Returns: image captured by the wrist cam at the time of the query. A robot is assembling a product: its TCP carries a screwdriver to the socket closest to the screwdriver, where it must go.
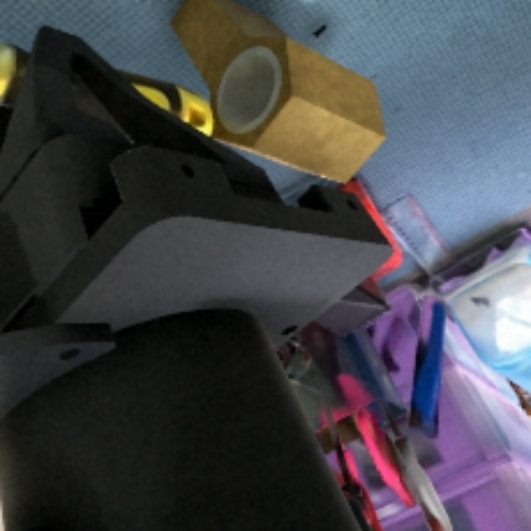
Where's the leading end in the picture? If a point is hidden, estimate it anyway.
[202, 126]
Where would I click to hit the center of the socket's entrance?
[247, 89]
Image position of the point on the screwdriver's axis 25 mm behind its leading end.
[149, 112]
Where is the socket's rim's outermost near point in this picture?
[271, 97]
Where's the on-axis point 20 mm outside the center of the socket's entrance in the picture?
[204, 70]
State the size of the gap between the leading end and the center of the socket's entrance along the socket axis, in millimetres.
3 mm
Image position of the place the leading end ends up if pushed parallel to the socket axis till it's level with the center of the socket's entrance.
[207, 128]
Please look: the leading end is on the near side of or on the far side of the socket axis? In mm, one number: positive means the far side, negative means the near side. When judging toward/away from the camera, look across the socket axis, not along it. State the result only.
+13
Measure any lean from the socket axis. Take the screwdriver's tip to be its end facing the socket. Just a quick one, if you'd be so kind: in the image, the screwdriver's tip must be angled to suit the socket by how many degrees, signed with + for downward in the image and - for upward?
+4°
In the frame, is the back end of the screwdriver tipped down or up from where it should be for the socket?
down
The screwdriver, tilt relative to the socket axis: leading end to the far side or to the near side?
Far side
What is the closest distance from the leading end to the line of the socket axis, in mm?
23 mm
